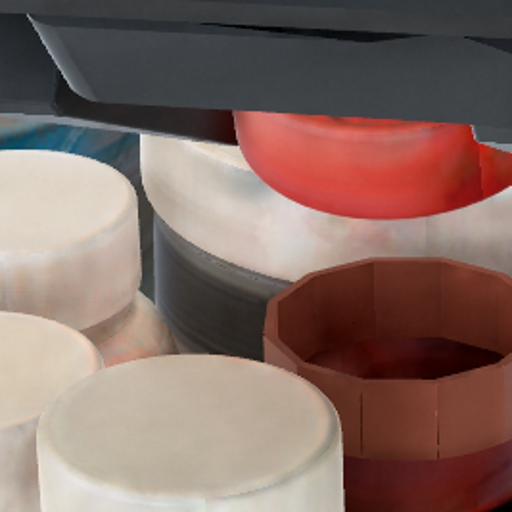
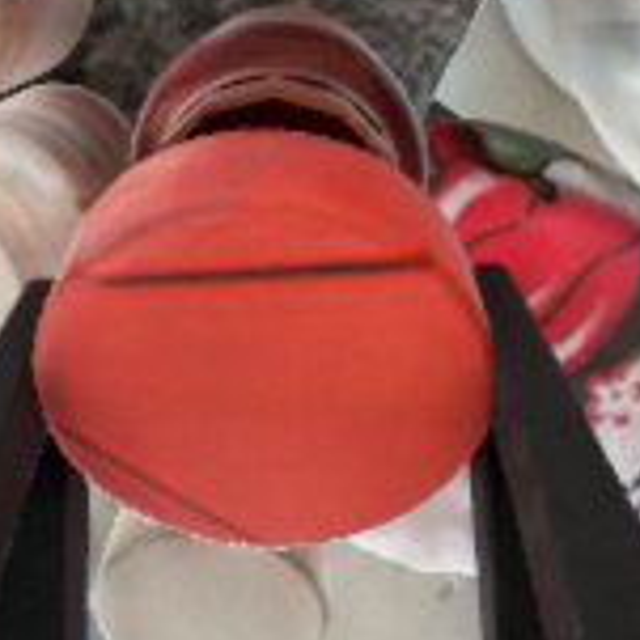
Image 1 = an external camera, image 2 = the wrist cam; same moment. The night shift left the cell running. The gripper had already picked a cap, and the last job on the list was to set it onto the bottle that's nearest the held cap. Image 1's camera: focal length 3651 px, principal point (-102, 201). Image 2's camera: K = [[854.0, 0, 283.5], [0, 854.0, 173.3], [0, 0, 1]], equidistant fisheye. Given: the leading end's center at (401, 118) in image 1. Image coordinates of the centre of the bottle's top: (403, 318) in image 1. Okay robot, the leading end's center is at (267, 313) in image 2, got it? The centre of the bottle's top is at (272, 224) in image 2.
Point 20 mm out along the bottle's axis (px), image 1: (401, 194)
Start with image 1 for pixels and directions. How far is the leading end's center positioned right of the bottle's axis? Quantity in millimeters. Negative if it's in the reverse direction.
0
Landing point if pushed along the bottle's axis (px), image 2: (274, 228)
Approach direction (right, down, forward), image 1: [0.08, 0.90, 0.43]
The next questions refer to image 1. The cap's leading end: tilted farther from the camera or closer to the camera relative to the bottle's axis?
Farther
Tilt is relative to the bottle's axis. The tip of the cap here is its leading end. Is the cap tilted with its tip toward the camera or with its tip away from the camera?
It's tilted 14° with its tip away from the camera.
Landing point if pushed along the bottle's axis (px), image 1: (404, 320)
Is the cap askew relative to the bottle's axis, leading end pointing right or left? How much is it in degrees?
Right, 4 deg
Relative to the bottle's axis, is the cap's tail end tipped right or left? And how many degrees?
Left, 4 deg
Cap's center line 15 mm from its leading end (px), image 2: (262, 404)
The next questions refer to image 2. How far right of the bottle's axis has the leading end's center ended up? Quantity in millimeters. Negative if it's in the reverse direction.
0
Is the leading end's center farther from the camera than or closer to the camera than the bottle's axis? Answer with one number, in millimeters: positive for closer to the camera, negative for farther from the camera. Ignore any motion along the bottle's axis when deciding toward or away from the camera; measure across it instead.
0
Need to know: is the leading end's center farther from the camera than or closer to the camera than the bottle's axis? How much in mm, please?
0 mm
